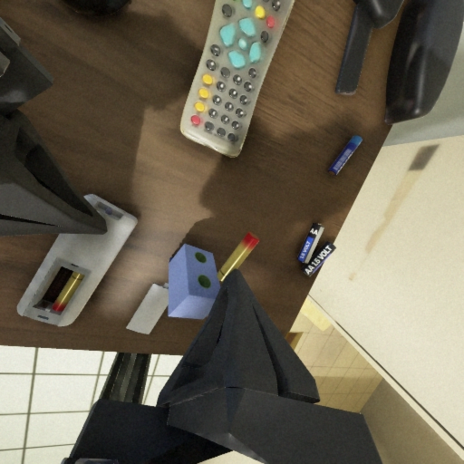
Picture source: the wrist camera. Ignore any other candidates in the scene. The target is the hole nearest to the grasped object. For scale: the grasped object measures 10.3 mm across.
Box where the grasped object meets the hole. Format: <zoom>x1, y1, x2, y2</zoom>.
<zoom>180, 230, 280, 330</zoom>
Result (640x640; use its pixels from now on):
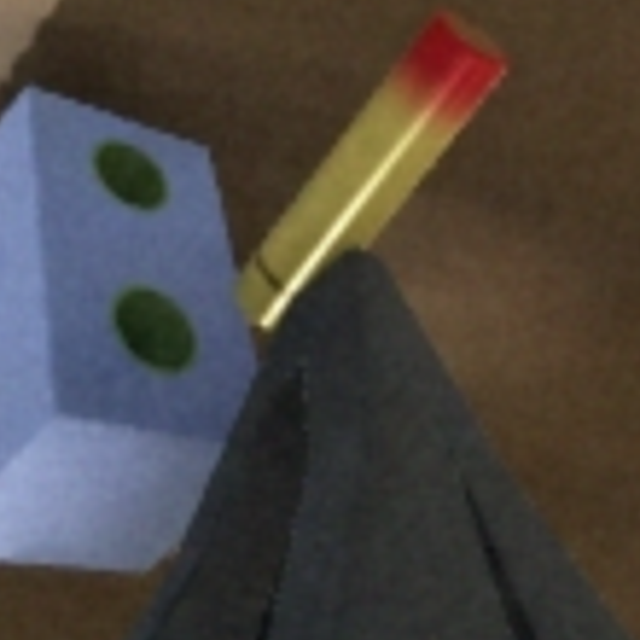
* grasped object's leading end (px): [263, 311]
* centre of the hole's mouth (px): [155, 329]
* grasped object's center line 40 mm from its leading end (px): [452, 66]
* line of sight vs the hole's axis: 50°
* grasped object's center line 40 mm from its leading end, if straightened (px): [477, 104]
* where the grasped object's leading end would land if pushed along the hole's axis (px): [211, 361]
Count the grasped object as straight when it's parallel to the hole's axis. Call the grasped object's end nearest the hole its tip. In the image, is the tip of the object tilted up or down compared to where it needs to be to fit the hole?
down
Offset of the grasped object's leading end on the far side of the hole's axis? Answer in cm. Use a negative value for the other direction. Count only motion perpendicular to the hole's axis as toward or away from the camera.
0.36
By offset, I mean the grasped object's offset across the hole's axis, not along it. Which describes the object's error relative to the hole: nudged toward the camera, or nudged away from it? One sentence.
It's nudged away from the camera.
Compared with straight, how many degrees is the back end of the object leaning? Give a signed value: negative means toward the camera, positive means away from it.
+6°
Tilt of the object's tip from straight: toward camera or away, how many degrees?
Toward, 6°
